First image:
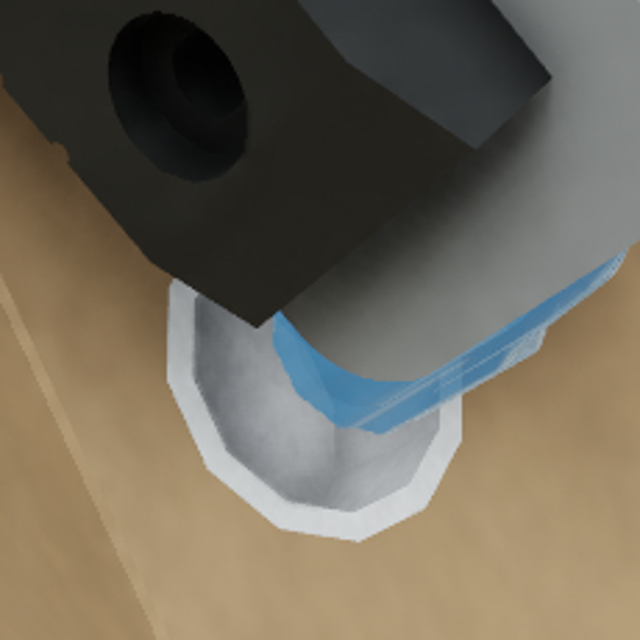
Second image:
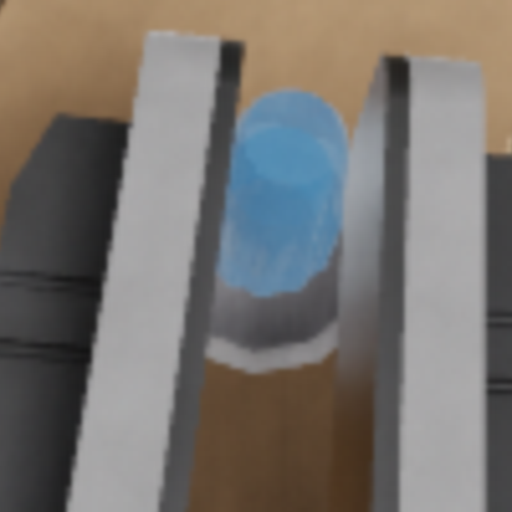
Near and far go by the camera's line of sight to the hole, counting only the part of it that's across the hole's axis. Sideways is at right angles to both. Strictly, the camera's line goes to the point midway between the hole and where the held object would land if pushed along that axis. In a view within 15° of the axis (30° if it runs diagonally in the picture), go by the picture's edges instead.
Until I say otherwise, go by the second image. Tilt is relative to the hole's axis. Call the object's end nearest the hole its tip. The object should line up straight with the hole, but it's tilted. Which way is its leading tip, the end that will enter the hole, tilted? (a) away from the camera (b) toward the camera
a
